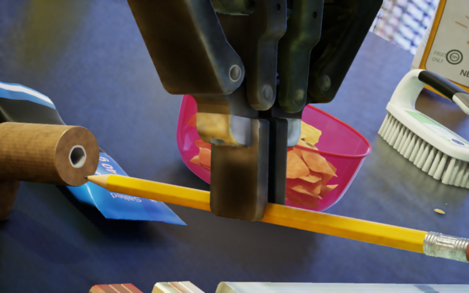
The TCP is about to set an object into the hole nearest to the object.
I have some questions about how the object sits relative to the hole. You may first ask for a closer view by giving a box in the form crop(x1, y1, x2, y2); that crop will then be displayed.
crop(30, 150, 130, 250)
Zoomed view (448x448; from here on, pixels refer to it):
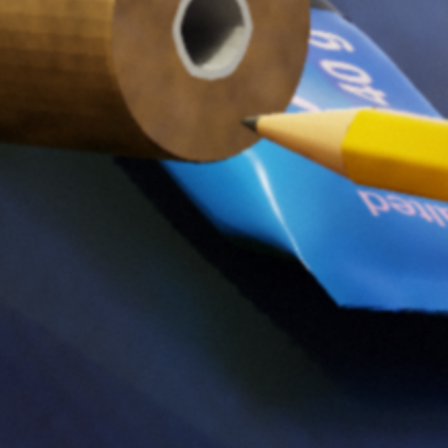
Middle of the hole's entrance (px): [212, 28]
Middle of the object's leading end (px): [242, 121]
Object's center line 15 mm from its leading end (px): [355, 143]
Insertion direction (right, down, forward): [-0.76, -0.05, 0.65]
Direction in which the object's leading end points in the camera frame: [-0.76, -0.11, 0.64]
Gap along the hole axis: 9 mm
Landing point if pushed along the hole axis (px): [176, 115]
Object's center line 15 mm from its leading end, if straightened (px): [356, 132]
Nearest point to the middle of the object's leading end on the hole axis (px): [278, 33]
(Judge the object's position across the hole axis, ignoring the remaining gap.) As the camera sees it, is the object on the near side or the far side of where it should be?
the near side
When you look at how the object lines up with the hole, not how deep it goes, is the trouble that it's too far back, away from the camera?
No
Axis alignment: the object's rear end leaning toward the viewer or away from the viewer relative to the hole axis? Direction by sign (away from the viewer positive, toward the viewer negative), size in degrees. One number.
0
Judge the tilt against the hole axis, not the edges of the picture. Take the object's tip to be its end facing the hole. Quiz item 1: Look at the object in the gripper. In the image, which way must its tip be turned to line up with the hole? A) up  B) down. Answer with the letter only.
B
